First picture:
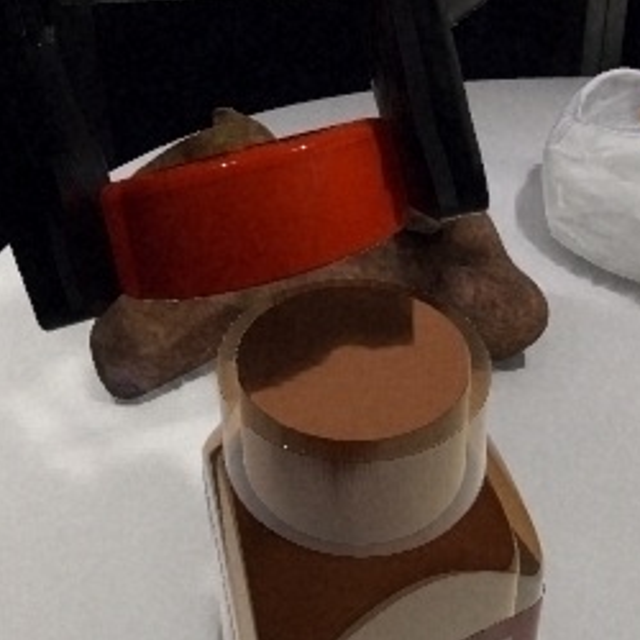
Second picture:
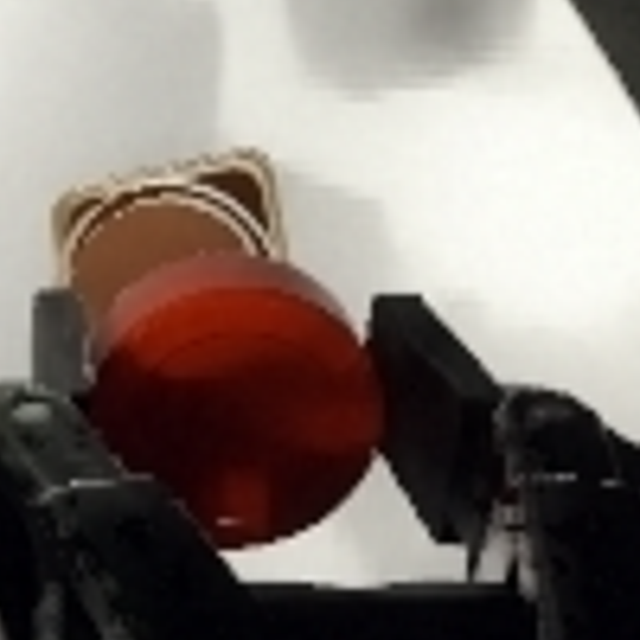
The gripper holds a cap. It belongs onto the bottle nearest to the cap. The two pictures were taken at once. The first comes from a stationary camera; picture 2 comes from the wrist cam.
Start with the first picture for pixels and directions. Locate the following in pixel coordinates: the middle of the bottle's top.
(350, 346)
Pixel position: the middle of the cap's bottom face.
(268, 243)
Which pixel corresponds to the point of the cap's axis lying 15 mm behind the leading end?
(244, 150)
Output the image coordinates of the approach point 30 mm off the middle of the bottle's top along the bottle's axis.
(344, 145)
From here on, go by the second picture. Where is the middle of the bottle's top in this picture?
(164, 299)
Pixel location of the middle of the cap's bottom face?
(223, 383)
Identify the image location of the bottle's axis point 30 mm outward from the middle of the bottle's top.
(148, 328)
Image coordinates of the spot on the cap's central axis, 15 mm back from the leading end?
(237, 430)
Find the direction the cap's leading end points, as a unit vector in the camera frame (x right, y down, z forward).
[-0.02, -0.41, 0.91]
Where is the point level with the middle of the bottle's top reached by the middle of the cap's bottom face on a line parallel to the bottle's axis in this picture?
(224, 368)
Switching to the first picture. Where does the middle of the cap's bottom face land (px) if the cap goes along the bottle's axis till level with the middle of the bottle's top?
(273, 308)
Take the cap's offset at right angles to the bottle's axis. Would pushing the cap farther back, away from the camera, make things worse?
Yes
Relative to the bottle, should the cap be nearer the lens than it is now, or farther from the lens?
Nearer
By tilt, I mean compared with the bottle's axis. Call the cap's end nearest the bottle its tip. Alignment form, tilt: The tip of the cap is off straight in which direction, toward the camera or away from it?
The tip is off straight by 14° toward the camera.
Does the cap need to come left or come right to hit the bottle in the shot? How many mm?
Right, 11.3 mm
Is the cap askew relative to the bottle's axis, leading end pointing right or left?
right
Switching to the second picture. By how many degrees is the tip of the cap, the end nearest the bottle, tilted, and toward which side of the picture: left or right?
9° to the left
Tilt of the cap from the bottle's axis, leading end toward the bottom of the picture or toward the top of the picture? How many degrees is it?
up, 15°
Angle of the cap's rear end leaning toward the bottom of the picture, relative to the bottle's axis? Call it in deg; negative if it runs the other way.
15
